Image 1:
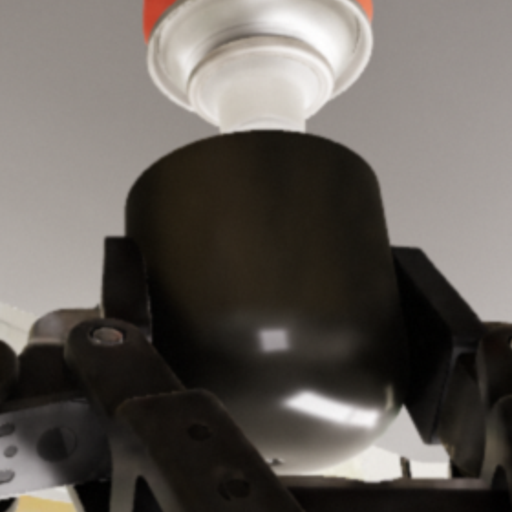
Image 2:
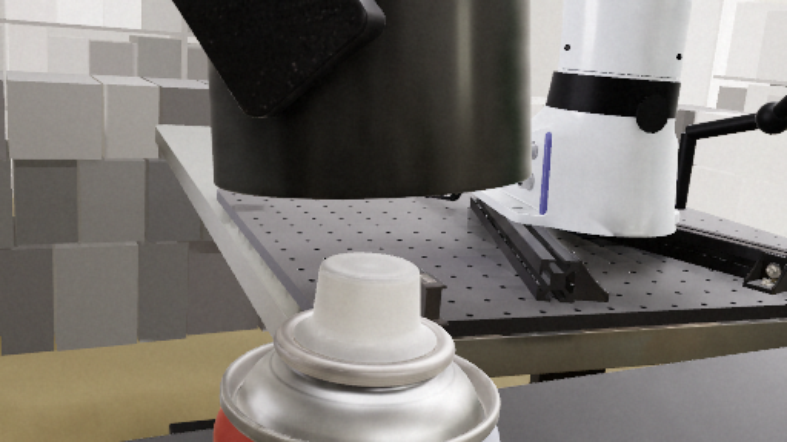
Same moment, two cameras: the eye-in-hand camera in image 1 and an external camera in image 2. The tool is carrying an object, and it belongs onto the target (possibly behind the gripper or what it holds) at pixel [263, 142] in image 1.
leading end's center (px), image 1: (250, 210)
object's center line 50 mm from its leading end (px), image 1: (272, 444)
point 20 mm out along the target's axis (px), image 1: (268, 225)
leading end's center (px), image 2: (373, 176)
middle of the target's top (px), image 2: (370, 264)
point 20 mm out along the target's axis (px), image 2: (379, 151)
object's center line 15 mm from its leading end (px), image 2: (370, 84)
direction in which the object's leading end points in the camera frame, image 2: [0.03, 0.98, 0.18]
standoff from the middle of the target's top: 16.3 mm
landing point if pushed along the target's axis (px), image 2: (366, 269)
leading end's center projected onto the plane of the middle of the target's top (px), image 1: (246, 143)

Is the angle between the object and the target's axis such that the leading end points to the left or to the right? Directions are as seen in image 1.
left

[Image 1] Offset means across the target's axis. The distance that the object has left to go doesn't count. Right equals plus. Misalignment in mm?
-3.5 mm

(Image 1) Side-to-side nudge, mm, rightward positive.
3.5 mm

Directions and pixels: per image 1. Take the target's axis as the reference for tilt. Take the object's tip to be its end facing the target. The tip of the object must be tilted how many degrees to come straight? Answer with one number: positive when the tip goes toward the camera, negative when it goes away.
+6°
